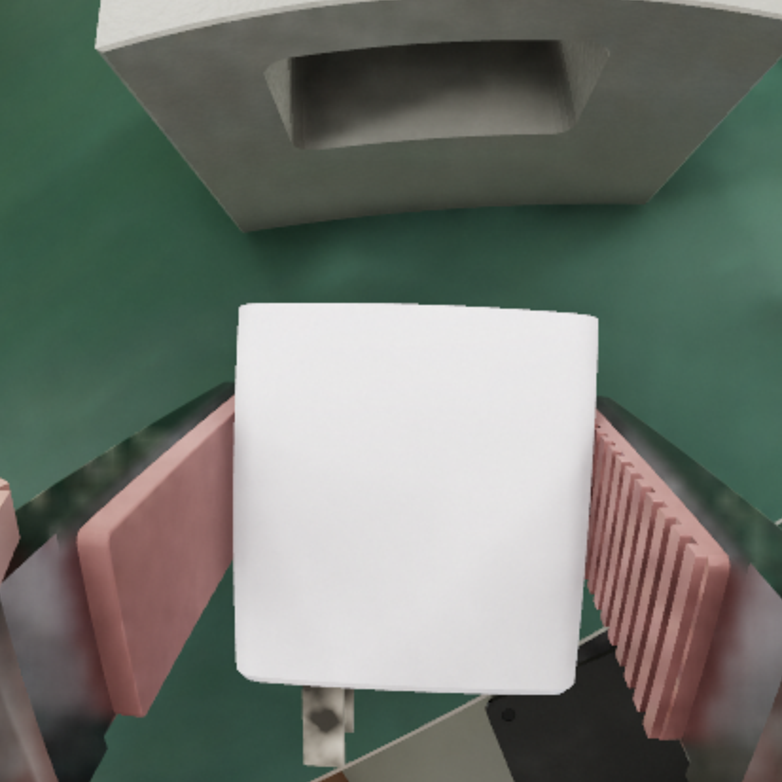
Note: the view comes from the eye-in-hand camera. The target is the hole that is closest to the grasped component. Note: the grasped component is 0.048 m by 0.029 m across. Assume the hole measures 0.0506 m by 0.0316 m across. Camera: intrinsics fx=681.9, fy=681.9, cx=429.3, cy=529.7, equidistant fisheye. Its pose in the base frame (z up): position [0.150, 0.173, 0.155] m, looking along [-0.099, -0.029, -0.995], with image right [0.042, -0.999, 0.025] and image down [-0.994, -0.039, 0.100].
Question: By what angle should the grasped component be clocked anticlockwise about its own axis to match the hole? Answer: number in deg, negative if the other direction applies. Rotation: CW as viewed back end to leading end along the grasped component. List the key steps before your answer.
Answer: Across its leading end, its midline runs from (259, 320) to (581, 331)
Matched to the hole, that would run from (258, 319) to (580, 332)
So it's rolled about 1° anticlockwise
Final answer: -1
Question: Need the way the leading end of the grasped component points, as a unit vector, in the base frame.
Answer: [1.00, 0.00, 0.05]
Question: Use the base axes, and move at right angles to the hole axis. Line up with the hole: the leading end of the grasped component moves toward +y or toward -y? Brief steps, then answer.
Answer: Move to the right ≈ 6.2 mm, along [0.13, -0.99, 0.06]
Move away from the viewer ≈ 0.7 mm, along [0.01, -0.06, -1.00]
y: 6.2 × -0.99 + 0.7 × -0.06 = -6.2 mm
Final answer: -y
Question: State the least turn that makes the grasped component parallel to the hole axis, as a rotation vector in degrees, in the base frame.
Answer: [0, 3, 7]
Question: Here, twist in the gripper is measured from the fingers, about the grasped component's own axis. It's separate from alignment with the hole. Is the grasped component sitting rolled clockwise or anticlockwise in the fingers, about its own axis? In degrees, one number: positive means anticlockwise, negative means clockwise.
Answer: 1
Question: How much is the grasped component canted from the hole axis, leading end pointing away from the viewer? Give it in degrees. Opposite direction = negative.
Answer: -2
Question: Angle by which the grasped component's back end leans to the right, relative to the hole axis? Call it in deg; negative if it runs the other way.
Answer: -8
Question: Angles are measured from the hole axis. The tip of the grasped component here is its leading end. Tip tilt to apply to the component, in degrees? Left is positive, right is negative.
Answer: +8°
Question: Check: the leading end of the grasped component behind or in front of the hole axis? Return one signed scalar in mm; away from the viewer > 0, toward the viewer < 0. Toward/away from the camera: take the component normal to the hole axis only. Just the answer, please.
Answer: -0.7
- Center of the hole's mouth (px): (437, 96)
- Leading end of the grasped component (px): (419, 322)
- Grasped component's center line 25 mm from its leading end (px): (413, 491)
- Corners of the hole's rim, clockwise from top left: (258, 62), (615, 42), (571, 134), (295, 153)
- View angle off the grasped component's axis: 81°
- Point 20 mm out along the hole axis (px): (449, 205)
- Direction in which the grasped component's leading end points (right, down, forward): [0.04, -0.99, -0.15]
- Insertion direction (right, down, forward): [-0.09, -0.99, -0.10]
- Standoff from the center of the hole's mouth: 38.3 mm
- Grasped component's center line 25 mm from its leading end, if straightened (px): (435, 491)
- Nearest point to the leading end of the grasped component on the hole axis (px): (461, 319)
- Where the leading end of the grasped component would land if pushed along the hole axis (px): (398, 97)
